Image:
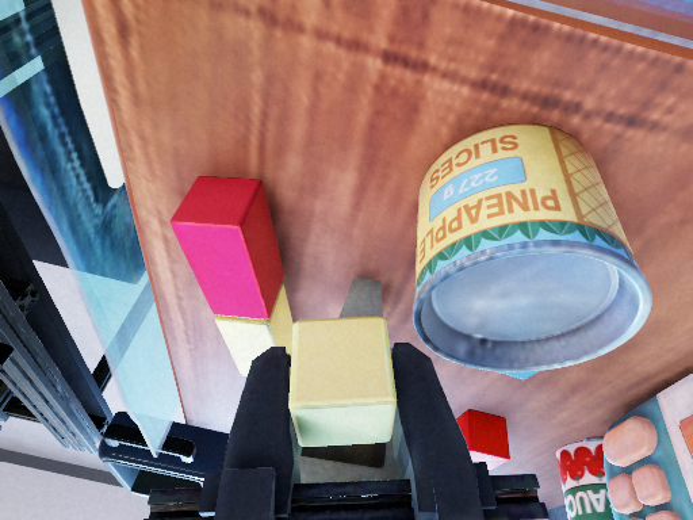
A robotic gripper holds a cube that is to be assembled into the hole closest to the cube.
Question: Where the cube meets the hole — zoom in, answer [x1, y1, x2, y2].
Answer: [270, 260, 530, 520]
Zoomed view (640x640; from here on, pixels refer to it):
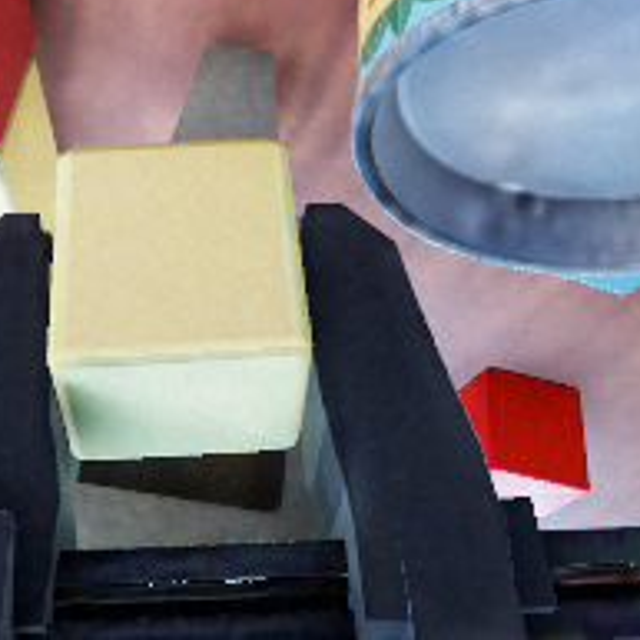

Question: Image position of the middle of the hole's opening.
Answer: (184, 384)

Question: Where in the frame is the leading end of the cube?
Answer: (181, 350)

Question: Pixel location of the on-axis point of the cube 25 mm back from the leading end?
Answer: (175, 257)

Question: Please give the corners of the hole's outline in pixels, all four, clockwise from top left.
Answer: (102, 274), (300, 300), (280, 515), (54, 478)

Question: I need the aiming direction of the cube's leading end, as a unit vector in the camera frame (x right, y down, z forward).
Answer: [0.02, 0.69, 0.72]

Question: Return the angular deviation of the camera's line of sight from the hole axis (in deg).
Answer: 22°

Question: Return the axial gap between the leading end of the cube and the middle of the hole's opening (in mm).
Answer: 23.3 mm

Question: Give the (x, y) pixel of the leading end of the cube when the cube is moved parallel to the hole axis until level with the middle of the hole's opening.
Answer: (187, 413)

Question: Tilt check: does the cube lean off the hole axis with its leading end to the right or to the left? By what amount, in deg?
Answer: Left, 1°

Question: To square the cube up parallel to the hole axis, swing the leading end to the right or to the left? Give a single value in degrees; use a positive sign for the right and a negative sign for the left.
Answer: 1

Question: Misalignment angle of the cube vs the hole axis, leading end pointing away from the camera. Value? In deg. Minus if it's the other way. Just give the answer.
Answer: -1

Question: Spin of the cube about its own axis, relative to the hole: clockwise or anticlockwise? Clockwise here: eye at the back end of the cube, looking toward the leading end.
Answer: Anticlockwise

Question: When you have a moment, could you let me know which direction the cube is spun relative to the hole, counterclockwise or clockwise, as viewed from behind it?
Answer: Counterclockwise

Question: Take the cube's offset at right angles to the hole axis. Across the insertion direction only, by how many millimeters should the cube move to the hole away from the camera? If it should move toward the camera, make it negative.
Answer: +4.6 mm
